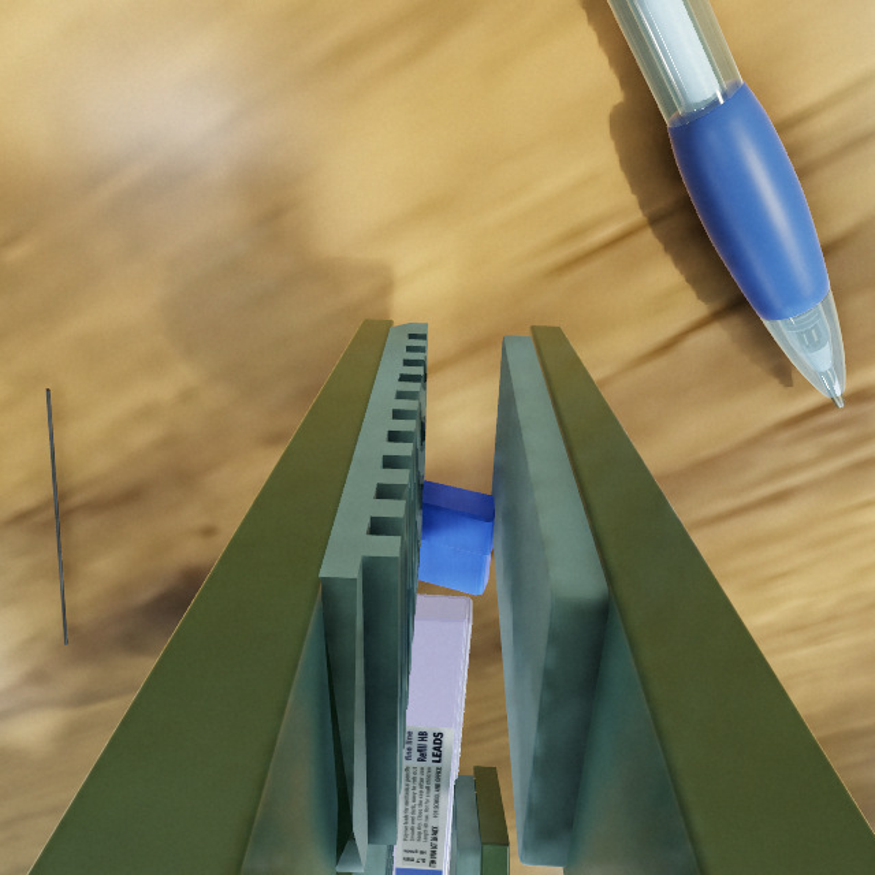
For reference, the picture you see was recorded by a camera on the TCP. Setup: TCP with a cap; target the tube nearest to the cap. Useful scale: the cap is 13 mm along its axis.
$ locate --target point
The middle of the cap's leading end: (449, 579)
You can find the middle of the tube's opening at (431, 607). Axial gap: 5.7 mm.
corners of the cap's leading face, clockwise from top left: (419, 561), (489, 579), (481, 598), (409, 578)
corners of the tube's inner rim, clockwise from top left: (396, 595), (467, 599), (467, 620), (393, 616)
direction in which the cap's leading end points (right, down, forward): [-0.03, 0.84, 0.54]
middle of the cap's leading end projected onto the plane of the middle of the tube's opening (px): (447, 611)
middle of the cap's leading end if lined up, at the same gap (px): (432, 575)
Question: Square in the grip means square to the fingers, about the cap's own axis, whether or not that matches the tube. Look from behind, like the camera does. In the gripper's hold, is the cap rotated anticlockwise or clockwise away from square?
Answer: It's rotated clockwise by 18 degrees.
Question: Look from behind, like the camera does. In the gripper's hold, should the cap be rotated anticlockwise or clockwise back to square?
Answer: It should be rotated anticlockwise by 18 degrees.
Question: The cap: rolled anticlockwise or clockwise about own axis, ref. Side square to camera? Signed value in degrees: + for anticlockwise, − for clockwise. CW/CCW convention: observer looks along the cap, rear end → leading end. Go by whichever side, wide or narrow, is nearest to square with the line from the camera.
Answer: -17
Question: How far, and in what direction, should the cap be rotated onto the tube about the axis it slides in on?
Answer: 17 degrees counterclockwise
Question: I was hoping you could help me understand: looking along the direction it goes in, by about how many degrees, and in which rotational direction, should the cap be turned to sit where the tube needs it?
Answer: 17° counterclockwise
